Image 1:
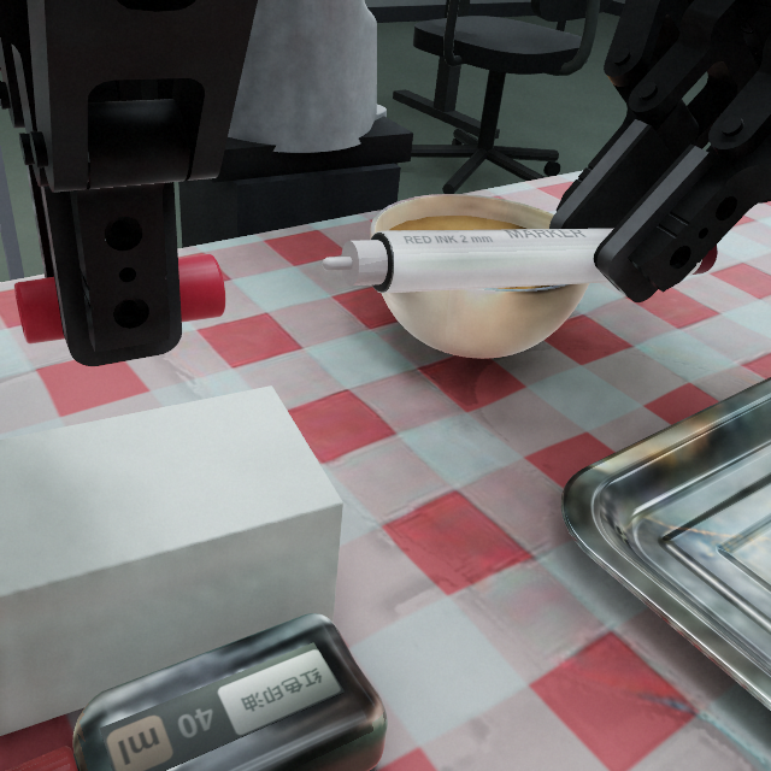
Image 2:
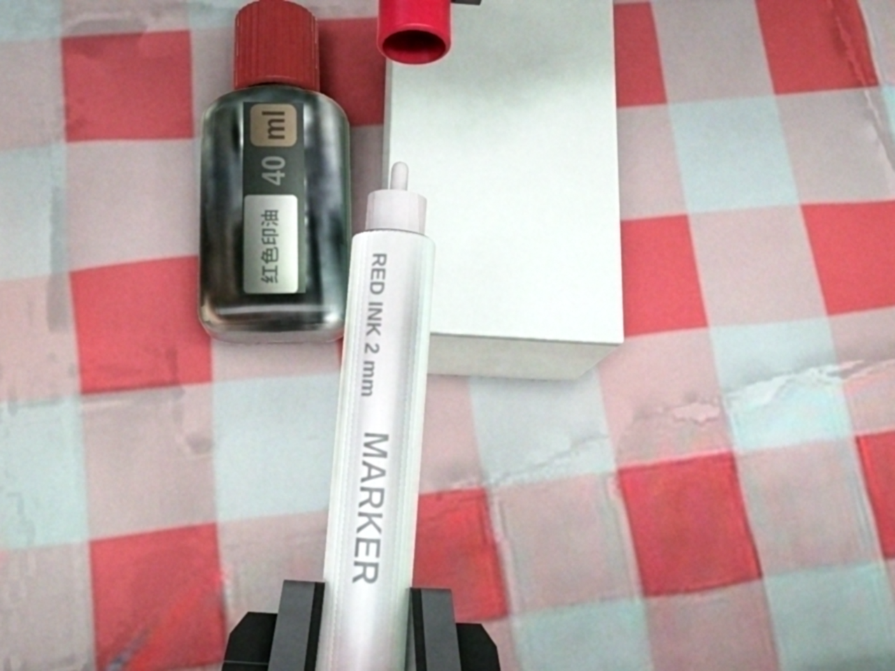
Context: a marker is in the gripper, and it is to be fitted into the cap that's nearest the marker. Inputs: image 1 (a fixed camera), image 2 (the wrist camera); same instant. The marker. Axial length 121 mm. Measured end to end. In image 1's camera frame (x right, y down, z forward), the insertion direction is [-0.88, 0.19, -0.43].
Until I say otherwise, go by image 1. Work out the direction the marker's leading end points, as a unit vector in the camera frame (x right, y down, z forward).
[-0.90, 0.09, -0.43]
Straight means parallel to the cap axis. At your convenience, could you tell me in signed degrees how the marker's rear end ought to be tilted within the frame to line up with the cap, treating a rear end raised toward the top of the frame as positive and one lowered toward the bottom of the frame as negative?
+6°
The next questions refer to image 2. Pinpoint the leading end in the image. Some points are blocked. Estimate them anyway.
(400, 161)
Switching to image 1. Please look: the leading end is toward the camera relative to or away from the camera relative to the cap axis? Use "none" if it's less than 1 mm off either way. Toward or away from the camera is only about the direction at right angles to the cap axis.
Toward
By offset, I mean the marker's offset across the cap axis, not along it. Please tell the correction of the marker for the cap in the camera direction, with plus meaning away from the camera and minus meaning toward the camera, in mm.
+3.4 mm
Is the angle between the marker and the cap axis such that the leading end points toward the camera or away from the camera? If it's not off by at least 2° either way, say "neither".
neither
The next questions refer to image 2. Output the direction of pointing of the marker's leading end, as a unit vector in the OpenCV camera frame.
[0.07, -0.99, 0.16]
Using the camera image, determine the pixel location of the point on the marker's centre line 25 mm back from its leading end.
(389, 298)
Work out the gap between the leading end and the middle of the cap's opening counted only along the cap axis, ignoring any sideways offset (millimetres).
24.5 mm
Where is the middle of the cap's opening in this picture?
(414, 47)
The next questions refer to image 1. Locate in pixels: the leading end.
(322, 264)
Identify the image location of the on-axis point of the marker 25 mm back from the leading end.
(417, 261)
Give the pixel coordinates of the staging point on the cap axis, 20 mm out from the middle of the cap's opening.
(300, 273)
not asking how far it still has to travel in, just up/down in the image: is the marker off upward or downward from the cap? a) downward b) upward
b
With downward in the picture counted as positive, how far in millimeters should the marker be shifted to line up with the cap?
+1.3 mm
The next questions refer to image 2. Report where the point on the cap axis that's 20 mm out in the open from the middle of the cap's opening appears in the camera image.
(413, 145)
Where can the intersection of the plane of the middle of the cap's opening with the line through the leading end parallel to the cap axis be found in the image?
(402, 38)
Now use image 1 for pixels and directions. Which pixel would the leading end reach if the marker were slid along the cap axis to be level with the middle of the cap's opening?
(219, 278)
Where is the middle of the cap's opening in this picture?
(216, 285)
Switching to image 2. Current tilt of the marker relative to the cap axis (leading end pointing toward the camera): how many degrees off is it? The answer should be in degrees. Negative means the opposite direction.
5
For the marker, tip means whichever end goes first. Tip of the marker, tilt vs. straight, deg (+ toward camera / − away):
5°
